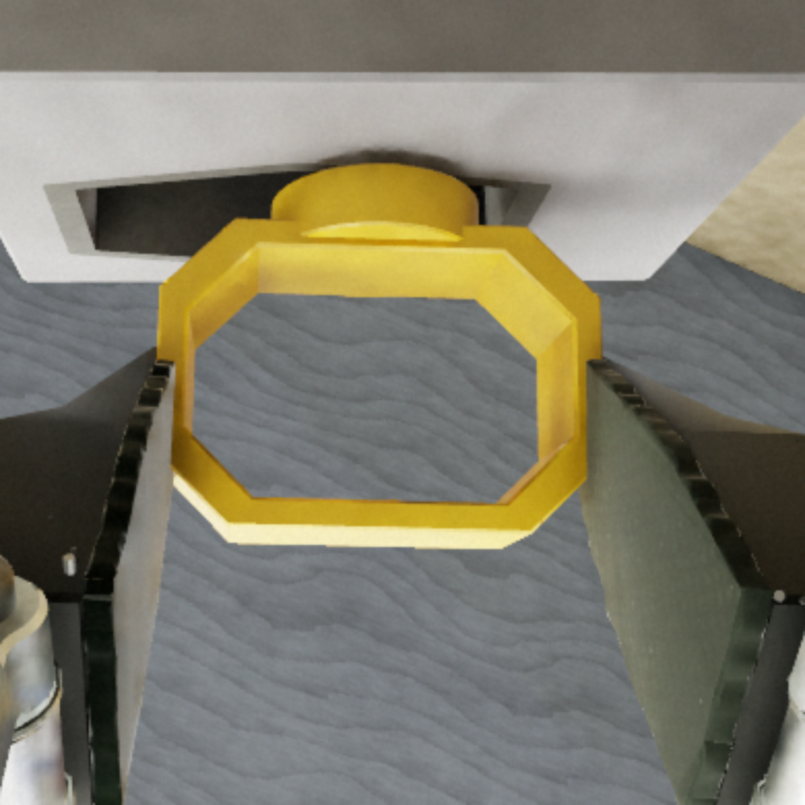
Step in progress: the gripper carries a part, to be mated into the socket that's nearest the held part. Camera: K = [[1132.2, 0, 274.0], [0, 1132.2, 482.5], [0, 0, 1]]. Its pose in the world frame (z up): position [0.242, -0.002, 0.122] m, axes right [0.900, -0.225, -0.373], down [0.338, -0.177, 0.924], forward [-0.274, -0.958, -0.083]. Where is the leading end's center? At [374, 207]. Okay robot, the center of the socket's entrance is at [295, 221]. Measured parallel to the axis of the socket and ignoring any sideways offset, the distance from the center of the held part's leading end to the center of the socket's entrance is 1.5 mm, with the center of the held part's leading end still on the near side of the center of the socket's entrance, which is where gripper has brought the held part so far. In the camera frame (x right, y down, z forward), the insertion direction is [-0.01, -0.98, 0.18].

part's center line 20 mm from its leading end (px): [372, 373]
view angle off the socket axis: 66 deg
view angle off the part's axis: 67 deg
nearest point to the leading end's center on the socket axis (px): [295, 232]
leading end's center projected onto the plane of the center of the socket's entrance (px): [373, 195]
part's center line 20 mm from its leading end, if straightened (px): [378, 372]

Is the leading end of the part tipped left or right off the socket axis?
right

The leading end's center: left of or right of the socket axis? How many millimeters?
10 mm right

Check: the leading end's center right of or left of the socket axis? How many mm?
10 mm right

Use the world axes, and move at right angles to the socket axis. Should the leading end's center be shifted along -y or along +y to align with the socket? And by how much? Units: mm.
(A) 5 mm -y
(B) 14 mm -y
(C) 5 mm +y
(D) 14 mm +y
A

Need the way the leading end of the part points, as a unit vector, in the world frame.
[-0.36, 0.01, -0.93]

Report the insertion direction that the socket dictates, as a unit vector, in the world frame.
[-0.39, 0.00, -0.92]

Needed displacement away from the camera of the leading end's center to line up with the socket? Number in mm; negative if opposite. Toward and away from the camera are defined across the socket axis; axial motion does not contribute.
7

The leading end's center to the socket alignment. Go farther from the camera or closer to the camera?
farther

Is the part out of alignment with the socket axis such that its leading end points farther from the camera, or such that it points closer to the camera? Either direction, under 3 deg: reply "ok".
ok
